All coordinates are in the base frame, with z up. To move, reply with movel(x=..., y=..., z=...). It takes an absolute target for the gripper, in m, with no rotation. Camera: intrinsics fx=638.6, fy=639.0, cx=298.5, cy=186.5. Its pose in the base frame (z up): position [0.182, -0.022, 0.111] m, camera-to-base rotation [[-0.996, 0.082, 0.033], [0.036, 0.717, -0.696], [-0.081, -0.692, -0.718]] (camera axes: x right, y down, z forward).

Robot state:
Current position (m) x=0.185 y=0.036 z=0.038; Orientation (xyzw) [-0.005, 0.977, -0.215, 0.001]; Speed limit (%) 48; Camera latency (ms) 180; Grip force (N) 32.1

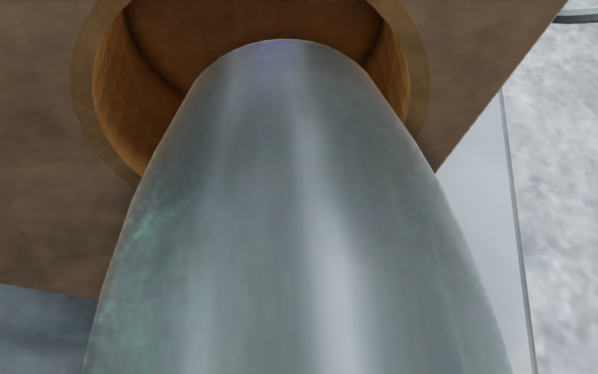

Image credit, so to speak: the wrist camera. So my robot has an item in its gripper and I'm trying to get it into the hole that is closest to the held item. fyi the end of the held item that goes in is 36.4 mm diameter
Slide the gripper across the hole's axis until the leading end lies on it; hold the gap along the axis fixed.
movel(x=0.189, y=0.036, z=0.038)
